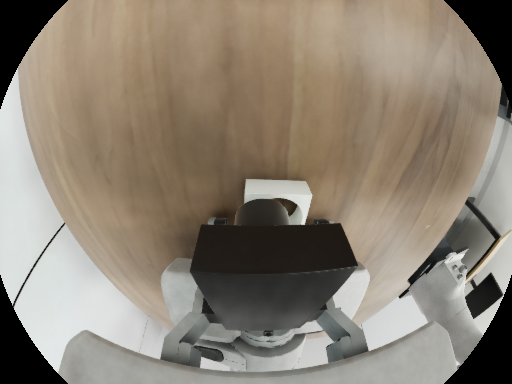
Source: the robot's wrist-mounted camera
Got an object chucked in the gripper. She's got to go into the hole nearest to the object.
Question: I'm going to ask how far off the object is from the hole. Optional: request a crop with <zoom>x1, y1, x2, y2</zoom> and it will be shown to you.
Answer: <zoom>170, 120, 390, 340</zoom>
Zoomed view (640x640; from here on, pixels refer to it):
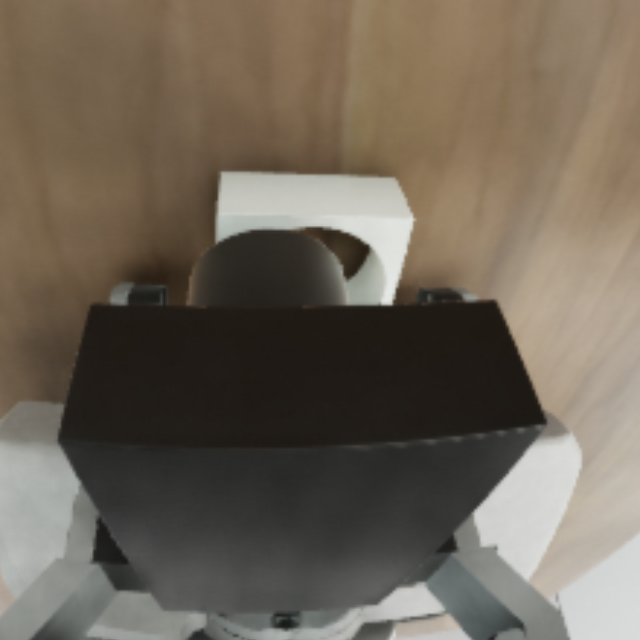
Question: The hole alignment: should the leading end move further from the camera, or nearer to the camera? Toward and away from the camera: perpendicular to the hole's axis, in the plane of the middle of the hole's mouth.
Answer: Further
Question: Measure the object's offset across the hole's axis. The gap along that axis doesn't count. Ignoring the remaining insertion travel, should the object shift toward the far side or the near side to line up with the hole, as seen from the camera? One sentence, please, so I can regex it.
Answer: It should shift toward the far side.
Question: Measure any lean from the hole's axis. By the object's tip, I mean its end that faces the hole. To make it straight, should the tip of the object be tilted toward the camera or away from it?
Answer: The tip should be tilted 2.8° away from the camera.
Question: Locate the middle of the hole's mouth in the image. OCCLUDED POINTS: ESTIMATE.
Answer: [308, 291]
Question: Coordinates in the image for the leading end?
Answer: [267, 287]
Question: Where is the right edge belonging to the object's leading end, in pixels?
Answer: [343, 279]
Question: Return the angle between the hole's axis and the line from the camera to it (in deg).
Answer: 43.2°
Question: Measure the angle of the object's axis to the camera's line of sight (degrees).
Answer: 45.2°
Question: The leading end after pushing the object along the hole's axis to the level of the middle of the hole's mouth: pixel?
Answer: [265, 261]
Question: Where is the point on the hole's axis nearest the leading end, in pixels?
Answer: [311, 317]
